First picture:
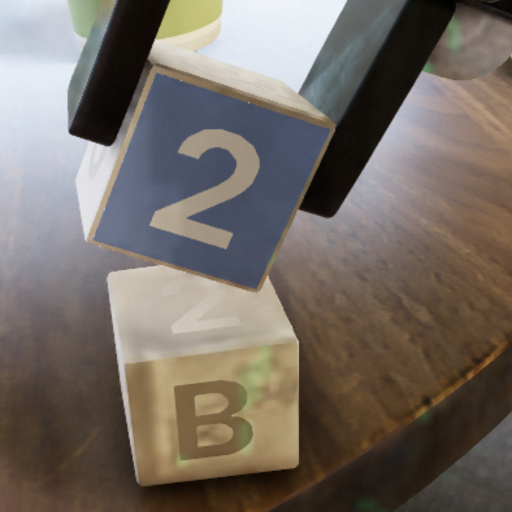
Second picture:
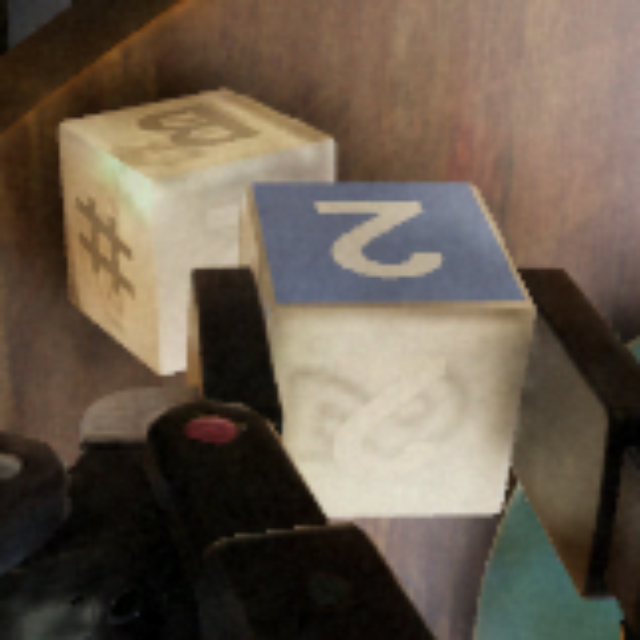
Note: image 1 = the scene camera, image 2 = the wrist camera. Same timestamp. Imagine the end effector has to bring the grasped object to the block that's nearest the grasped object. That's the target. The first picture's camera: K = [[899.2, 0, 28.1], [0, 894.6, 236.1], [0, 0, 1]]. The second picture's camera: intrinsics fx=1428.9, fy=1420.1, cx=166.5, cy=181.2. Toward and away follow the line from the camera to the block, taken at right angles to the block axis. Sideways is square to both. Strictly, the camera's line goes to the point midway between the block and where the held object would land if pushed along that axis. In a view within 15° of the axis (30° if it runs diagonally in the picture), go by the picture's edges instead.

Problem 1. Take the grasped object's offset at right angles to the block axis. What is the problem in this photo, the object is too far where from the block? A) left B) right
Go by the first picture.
A

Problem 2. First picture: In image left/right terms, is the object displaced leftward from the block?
Yes

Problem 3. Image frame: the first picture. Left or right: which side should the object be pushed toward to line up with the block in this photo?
right

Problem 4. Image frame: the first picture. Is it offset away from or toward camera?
Toward

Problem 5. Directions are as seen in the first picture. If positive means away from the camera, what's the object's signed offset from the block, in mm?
-1.9 mm

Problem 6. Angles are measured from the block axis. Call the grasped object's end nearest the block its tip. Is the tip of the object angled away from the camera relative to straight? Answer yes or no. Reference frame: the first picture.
no

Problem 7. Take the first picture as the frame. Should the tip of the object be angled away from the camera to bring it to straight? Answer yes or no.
yes

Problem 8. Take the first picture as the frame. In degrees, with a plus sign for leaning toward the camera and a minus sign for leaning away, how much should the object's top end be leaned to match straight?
+11°

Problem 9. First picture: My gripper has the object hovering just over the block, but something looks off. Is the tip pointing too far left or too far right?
Too far left.

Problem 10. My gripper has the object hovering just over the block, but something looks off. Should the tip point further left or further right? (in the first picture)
Further right.

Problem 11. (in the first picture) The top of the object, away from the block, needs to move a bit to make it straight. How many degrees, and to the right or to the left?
25° to the left
